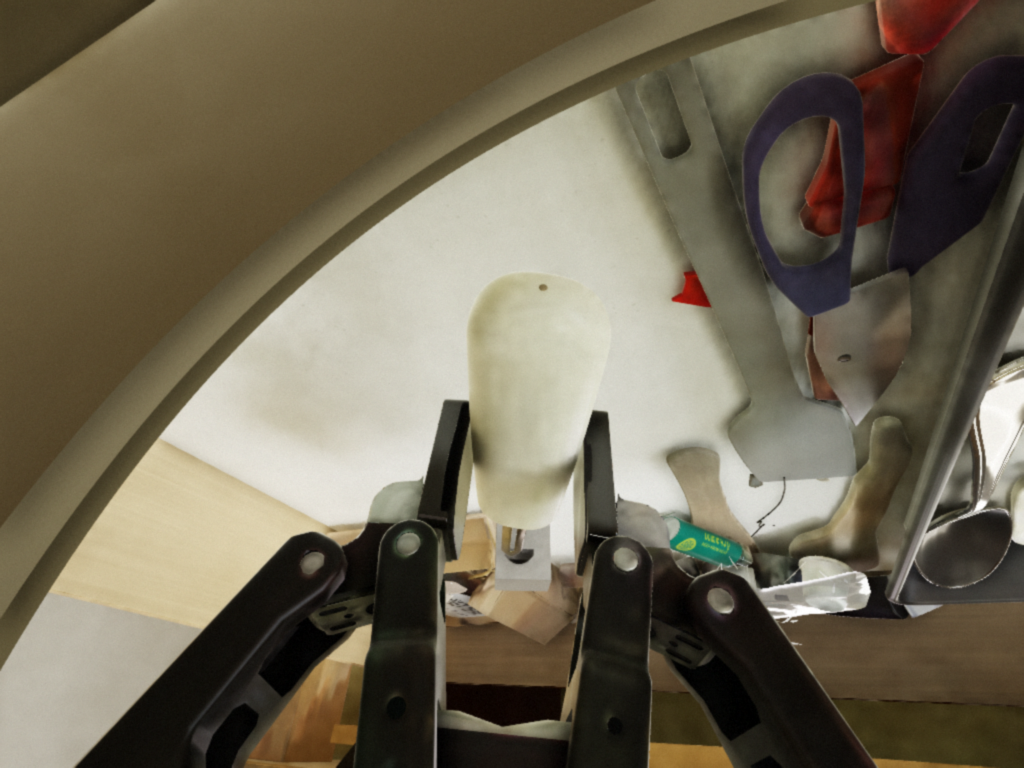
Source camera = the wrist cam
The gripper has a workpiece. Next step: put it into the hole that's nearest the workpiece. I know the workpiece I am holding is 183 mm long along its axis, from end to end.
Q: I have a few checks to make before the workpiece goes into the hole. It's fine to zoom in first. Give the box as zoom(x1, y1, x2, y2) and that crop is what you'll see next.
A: zoom(460, 520, 560, 620)
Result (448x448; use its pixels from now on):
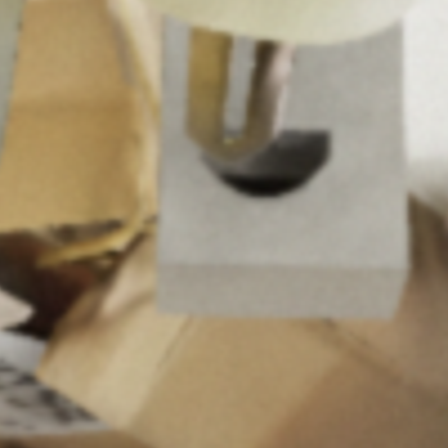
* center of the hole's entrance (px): [264, 163]
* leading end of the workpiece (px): [229, 160]
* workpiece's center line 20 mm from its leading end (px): [236, 106]
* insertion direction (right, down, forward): [-0.03, 0.57, 0.82]
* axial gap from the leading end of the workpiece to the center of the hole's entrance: 9.3 mm
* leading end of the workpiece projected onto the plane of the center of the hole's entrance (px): [227, 185]
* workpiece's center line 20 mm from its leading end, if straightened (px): [235, 102]

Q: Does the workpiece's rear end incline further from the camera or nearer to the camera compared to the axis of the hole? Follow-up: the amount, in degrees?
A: 1.3° nearer

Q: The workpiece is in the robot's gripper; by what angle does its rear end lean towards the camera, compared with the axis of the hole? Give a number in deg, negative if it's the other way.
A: +1.3

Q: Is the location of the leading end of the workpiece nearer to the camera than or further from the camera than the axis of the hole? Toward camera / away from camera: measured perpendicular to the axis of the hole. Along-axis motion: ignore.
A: nearer

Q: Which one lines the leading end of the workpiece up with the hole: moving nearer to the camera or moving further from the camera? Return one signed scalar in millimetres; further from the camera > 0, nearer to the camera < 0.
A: +2.9

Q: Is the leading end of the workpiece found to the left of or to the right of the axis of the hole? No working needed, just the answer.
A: left

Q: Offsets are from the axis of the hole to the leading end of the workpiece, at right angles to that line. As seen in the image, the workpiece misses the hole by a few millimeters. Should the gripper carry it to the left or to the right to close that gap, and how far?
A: To the right, 3.8 mm
